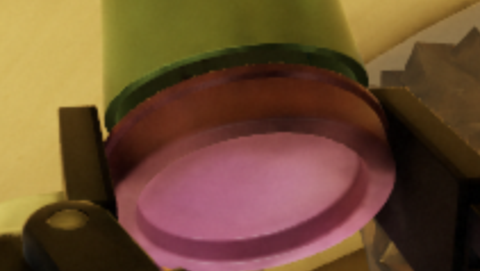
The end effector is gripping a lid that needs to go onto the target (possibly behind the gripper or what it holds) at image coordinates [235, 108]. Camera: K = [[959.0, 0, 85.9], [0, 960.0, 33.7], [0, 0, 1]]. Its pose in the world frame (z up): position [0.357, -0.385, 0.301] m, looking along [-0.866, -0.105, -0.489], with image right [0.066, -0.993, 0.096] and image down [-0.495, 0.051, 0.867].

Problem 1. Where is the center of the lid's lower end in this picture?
[240, 156]
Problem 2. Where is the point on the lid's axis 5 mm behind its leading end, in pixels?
[246, 181]
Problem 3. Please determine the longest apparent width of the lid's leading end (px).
295
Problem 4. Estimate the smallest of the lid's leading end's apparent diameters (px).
162
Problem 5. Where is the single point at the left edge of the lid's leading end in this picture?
[99, 185]
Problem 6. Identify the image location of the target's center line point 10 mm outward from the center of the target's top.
[245, 163]
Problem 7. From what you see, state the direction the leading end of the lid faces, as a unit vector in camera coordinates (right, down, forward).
[-0.09, -0.74, 0.67]
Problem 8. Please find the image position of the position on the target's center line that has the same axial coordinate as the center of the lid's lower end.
[242, 149]
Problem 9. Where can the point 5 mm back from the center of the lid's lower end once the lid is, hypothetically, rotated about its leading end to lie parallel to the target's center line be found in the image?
[245, 184]
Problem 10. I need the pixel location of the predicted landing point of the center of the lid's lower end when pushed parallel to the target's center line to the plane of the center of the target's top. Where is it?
[232, 116]
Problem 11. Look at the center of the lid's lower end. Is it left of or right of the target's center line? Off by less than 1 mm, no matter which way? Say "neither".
neither
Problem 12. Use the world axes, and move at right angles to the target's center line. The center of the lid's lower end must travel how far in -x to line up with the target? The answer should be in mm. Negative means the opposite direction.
-3
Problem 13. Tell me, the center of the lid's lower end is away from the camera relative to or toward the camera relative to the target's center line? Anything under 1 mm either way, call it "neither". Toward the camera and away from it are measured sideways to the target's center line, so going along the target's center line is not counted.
away
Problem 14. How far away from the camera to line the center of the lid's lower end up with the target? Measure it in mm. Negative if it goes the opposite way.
-3
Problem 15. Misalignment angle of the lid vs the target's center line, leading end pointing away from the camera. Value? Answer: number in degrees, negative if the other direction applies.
+12
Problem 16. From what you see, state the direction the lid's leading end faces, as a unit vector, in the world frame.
[-0.22, -0.02, -0.98]
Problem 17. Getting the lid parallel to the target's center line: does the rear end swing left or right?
left
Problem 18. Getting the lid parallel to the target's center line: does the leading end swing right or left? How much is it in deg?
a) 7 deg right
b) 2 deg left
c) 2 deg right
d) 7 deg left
c
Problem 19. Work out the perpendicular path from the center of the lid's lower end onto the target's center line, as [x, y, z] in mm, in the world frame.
[3.1, 0.3, 0.0]
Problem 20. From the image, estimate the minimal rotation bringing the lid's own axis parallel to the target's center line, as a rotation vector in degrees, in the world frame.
[1, -12, 0]
